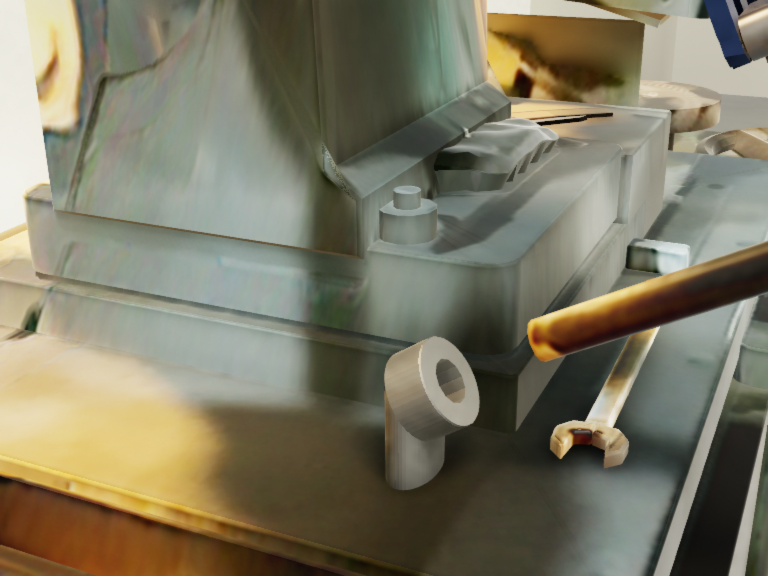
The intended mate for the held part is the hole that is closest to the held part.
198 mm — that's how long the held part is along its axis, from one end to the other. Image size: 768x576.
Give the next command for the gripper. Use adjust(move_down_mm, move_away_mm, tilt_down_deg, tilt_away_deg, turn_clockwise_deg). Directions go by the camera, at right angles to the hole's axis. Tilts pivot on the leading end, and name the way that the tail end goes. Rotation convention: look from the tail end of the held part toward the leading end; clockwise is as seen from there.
adjust(0.4, 0.4, -5, -2, 0)
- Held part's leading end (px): [538, 340]
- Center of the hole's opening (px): [450, 380]
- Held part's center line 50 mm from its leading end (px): [702, 288]
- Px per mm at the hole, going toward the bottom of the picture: 3.2
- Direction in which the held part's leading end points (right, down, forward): [-0.80, 0.31, 0.51]
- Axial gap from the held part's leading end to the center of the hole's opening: 33.2 mm
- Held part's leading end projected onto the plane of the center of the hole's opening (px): [449, 379]
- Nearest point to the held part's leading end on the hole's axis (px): [539, 341]
